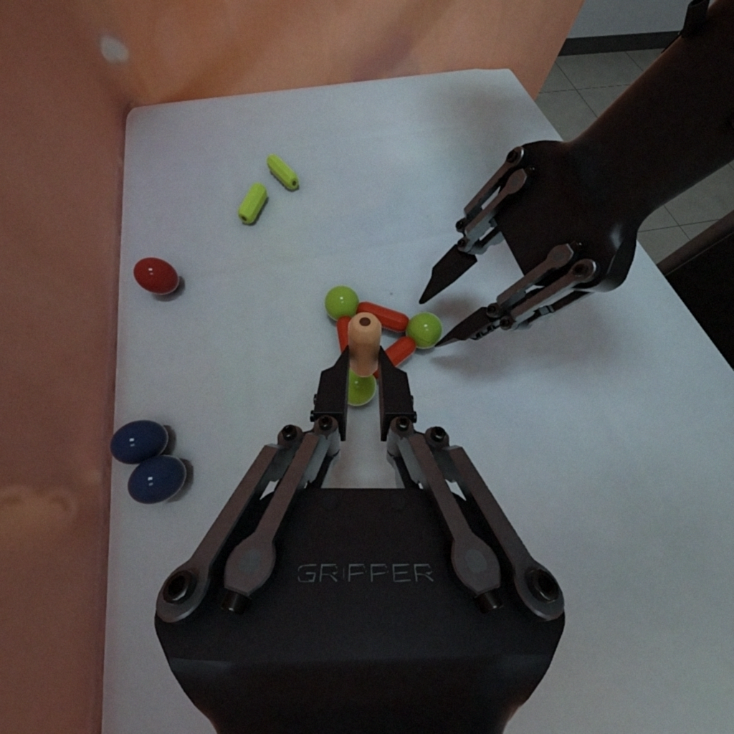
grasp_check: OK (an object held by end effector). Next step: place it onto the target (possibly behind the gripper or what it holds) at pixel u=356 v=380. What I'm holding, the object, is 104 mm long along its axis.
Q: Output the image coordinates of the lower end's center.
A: [363, 385]

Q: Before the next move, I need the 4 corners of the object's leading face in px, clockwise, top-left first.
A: [344, 384], [363, 368], [381, 385], [362, 402]

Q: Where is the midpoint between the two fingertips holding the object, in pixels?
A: [364, 347]

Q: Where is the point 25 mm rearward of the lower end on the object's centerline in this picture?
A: [363, 369]

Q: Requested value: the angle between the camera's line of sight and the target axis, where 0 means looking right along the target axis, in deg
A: 14.9

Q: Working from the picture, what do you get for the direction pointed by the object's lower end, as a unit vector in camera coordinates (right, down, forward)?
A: [-0.02, 0.48, 0.88]

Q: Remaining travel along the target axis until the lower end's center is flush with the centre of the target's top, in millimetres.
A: Hard to tell from nearly end-on: probably 0 to 14 mm. A side view would settle it.

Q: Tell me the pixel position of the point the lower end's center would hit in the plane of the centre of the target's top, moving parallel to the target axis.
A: [363, 387]

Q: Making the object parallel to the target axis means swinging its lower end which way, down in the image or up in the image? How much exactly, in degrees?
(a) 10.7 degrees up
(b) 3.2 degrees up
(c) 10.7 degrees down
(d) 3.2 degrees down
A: a

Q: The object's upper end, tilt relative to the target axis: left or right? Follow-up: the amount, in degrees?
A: 0.6 degrees left

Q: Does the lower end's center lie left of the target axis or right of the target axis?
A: Right

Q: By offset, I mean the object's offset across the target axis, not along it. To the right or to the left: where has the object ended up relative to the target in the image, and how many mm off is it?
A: To the right, 5.3 mm

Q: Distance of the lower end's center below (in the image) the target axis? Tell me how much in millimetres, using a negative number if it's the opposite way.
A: 5.5

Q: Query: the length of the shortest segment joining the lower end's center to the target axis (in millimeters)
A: 7.7
